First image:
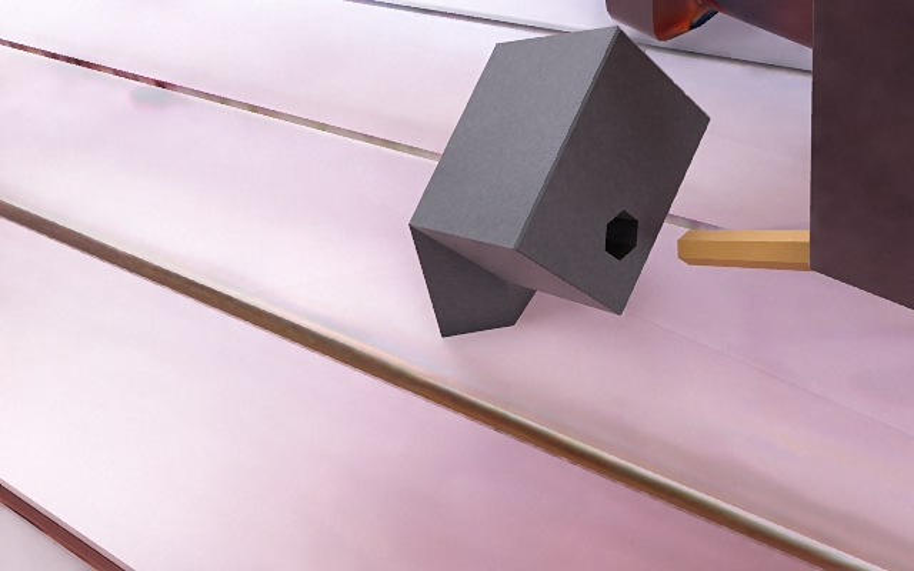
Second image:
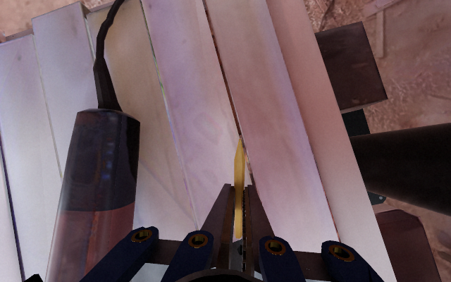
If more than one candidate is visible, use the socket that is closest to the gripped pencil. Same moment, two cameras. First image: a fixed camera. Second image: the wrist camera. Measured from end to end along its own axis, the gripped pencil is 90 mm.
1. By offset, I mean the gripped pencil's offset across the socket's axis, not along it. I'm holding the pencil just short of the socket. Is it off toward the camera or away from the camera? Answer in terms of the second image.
It's off away from the camera.

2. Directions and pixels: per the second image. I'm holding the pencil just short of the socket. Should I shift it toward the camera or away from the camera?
I should shift it toward the camera.

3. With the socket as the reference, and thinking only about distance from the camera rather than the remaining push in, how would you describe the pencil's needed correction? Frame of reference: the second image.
Closer to the camera

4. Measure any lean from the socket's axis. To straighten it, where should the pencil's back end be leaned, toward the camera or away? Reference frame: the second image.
It should be leaned away from the camera.

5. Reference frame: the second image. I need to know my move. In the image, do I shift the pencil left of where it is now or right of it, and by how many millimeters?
Right of it, 4.3 mm

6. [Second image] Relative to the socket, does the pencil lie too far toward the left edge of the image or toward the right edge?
It lies too far toward the left edge.
